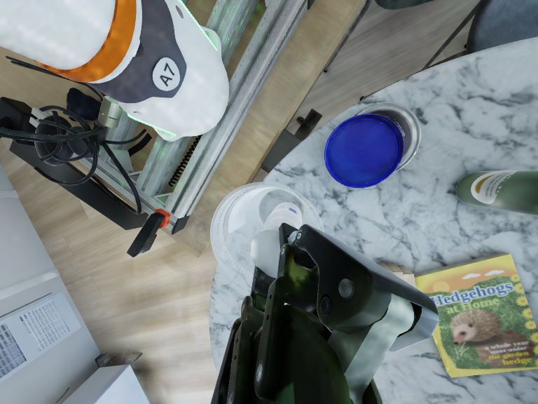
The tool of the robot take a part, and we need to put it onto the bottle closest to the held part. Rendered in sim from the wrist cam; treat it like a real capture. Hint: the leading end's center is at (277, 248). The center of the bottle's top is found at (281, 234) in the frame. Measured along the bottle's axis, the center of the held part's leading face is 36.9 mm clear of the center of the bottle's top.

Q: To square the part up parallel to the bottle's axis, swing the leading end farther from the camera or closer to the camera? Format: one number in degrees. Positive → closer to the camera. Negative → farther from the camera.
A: -4
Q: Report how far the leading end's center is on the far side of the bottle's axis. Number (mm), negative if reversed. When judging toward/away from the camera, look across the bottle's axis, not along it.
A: 0.6
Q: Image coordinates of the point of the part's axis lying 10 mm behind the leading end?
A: (273, 253)
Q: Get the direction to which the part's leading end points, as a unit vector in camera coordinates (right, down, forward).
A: [0.36, -0.17, 0.92]
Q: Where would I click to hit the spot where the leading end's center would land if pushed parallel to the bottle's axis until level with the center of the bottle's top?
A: (281, 235)
